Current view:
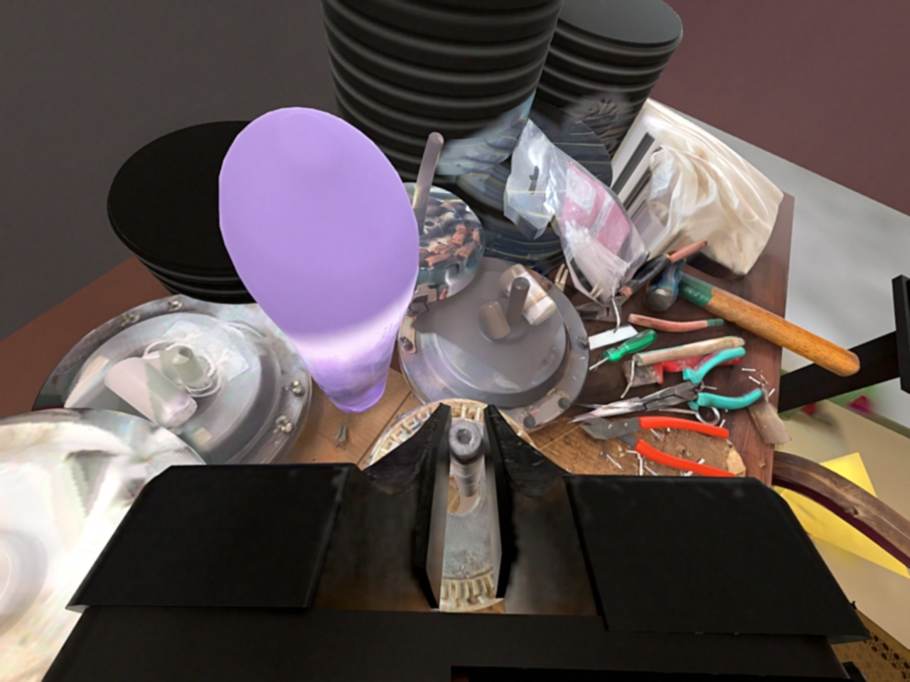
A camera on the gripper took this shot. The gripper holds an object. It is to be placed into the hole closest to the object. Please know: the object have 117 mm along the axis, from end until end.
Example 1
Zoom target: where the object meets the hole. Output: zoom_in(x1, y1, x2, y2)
zoom_in(420, 420, 530, 530)
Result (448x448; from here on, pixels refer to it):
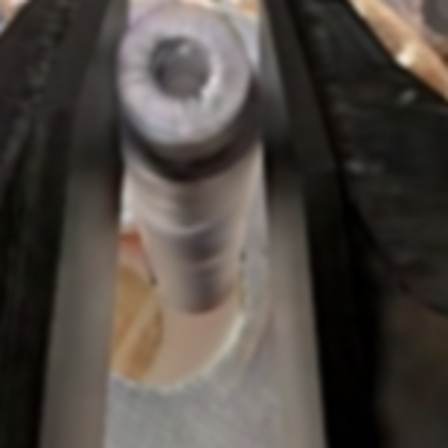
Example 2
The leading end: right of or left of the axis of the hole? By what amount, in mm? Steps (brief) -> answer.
Leading end at [194, 267], hole at [160, 291]
Gap along the axis ≈ 4.2 mm
Pushed straight in, it lands at [190, 270]
Its miss has a component of 29.5 px right
Scale that way ≈ 6.16 px/mm
Offset = 29.5 / 6.16 = 4.8 mm
Final answer: 4.8 mm right
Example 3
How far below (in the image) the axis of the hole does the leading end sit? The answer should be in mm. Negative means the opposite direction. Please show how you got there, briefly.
Leading end at [194, 267], hole at [160, 291]
Gap along the axis ≈ 4.2 mm
Pushed straight in, it lands at [190, 270]
Its miss has a component of 22.2 px up in the image
Scale that way ≈ 6.7 px/mm
Offset = 22.2 / 6.7 = 3.3 mm
Final answer: -3.3
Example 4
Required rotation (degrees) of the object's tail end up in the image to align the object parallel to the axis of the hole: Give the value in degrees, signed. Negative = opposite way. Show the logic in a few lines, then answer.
Leading end at [194, 267]
50 mm back along its center line: [191, 208]
If it were straight, that would be at [261, 229]
The difference has a component of 20.7 px up in the image
At about 8.21 px/mm, that's 20.7 / 8.21 = 2.5 mm
Its tail end leans asin(2.5 / 50) = 3° that way, so its leading end points down in the image
Final answer: -3
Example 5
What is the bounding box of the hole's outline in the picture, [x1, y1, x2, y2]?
[75, 202, 245, 386]
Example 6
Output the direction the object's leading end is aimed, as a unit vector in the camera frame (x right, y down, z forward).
[0.04, 0.51, 0.86]
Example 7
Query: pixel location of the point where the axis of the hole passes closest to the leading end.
[164, 289]
